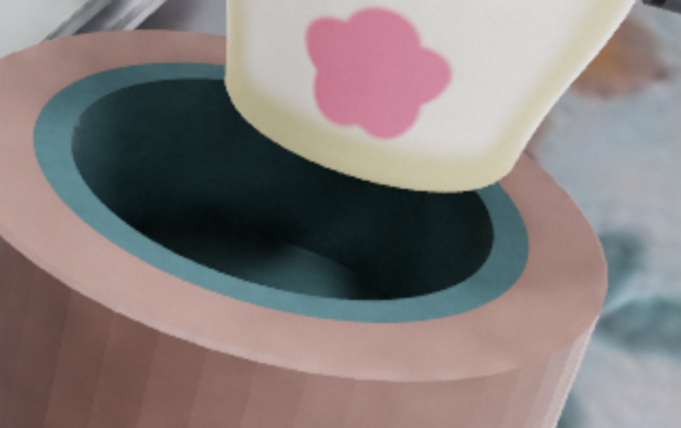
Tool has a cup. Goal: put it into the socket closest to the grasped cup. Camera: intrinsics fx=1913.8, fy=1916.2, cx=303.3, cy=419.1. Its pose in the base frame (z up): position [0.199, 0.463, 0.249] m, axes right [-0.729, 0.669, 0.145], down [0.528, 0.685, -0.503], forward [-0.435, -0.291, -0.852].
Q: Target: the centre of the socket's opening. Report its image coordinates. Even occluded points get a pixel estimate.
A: (285, 180)
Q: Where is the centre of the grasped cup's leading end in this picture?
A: (369, 121)
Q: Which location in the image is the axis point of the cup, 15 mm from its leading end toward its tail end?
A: (401, 18)
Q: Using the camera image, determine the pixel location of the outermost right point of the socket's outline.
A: (493, 240)
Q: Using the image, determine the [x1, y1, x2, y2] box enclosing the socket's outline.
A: [71, 78, 492, 300]
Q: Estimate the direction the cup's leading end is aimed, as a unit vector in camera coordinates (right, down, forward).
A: [-0.26, 0.82, 0.50]
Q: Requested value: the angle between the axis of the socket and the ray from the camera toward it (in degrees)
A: 63.6°
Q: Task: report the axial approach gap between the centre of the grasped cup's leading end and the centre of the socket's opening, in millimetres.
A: 9 mm
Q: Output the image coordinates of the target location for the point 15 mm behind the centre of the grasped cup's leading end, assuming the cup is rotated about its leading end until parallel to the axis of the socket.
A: (399, 19)
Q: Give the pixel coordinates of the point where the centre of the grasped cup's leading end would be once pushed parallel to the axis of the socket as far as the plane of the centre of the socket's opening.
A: (352, 179)
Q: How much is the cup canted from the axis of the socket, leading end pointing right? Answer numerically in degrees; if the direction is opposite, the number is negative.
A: -0.8
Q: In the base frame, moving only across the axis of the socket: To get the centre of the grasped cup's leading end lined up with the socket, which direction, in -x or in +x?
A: +x
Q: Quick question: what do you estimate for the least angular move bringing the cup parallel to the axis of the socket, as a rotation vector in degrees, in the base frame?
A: [-1, 3, 0]
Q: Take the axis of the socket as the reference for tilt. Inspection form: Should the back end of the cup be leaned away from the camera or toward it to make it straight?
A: The back end should be leaned 2.9° toward the camera.
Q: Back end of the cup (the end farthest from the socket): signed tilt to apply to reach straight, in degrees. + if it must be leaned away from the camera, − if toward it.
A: -2.9°
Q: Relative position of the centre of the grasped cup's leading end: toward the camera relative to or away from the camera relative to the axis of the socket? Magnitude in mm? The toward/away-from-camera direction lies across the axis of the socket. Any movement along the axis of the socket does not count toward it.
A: Away, 6 mm
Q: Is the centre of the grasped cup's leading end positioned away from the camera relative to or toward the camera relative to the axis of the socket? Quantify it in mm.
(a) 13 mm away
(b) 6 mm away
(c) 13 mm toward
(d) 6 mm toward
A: b
